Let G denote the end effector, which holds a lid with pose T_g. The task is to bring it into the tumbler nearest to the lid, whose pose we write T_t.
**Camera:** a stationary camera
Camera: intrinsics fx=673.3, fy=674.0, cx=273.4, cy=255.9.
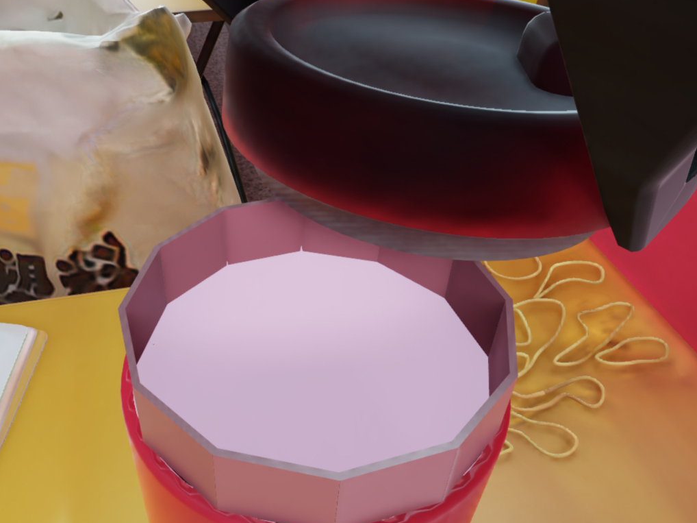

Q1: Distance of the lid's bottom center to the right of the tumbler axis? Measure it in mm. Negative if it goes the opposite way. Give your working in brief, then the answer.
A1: Bottom at x=424, y=164, tumbler at x=317, y=304
Gap along the axis ≈ 17.4 mm
Pushed straight in, it lands at x=413, y=231
Its miss has a component of 86.4 px to the right
Scale that way ≈ 4.78 px/mm
Offset = 86.4 / 4.78 = 18.1 mm
Answer: 18.1

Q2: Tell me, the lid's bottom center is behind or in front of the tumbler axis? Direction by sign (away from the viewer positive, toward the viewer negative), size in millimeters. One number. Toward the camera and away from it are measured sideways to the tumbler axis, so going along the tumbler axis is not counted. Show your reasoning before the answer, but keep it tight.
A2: Bottom at x=424, y=164, tumbler at x=317, y=304
Gap along the axis ≈ 17.4 mm
Pushed straight in, it lands at x=413, y=231
Its miss has a component of 84.0 px away from the viewer
Scale that way ≈ 3.0 px/mm
Offset = 84.0 / 3.0 = 28.0 mm
Answer: 28.0

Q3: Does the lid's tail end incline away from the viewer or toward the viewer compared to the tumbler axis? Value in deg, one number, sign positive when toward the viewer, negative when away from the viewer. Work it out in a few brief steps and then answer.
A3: Bottom at x=424, y=164
30 mm back along its center line: x=459, y=17
If it were straight, that would be at x=448, y=21
The difference has a component of 5.5 px away from the viewer
At about 1.92 px/mm, that's 5.5 / 1.92 = 2.9 mm
Its tail end leans asin(2.9 / 30) = 6° that way, so its bottom points toward the viewer
Answer: -6

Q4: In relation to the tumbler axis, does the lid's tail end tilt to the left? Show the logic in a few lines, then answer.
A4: Bottom at x=424, y=164
30 mm back along its center line: x=459, y=17
If it were straight, that would be at x=448, y=21
The difference has a component of 11.6 px to the right
At about 5.6 px/mm, that's 11.6 / 5.6 = 2.1 mm
Its tail end leans asin(2.1 / 30) = 4° that way, so its bottom points to the left
Answer: no

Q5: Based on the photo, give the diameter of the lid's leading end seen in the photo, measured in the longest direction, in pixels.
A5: 359 px

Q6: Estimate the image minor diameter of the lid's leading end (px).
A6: 151 px

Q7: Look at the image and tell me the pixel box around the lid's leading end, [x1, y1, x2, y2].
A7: [252, 99, 605, 262]

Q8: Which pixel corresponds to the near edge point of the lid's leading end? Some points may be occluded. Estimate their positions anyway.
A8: x=426, y=259

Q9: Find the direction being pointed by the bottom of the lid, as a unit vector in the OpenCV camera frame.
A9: [-0.09, 0.82, 0.56]

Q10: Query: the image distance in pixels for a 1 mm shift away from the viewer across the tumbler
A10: 3.5

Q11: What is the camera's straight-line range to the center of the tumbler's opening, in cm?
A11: 13.4 cm

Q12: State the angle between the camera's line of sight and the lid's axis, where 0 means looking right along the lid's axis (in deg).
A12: 65°
